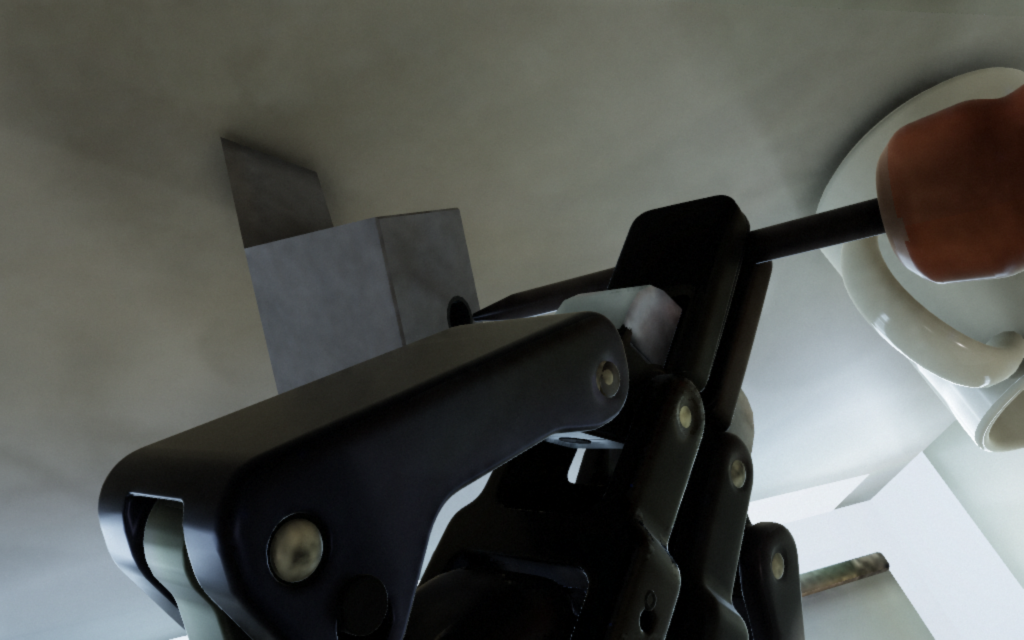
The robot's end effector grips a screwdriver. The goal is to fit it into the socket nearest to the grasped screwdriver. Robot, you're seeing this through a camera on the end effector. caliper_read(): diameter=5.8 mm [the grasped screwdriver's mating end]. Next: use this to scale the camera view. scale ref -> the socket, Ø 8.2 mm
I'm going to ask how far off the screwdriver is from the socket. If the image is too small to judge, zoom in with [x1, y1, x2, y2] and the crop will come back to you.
[410, 230, 580, 400]
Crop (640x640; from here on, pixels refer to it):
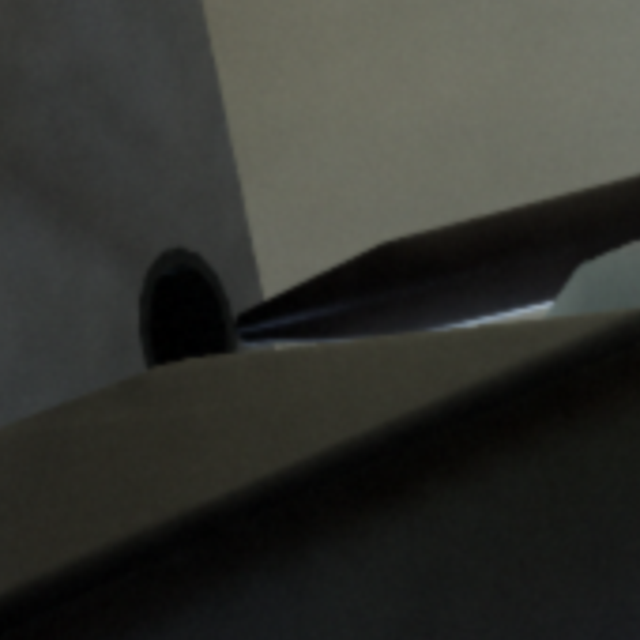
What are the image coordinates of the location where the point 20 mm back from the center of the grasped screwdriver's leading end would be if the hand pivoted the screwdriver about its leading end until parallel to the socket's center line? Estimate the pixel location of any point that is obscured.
(546, 282)
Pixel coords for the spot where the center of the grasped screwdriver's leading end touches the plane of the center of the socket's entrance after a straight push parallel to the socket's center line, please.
(224, 332)
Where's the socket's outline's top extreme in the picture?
(178, 263)
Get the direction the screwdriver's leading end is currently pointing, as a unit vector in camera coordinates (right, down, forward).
[-0.78, 0.19, 0.60]
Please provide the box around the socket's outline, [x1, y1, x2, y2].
[149, 264, 227, 403]
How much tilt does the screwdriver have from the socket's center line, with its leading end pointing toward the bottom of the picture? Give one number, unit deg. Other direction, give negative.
+4
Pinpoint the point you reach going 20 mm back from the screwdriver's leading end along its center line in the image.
(517, 259)
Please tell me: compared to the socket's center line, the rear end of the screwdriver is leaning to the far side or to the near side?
near side
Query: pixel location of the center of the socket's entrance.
(189, 334)
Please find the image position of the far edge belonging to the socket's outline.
(226, 328)
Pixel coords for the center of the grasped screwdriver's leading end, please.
(246, 328)
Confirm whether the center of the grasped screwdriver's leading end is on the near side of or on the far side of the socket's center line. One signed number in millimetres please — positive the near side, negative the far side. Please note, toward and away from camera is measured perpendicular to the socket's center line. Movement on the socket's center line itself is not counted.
-3.9
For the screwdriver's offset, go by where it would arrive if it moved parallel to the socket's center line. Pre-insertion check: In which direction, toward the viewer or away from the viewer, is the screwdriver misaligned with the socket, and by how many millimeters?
Away from the viewer, 3.9 mm
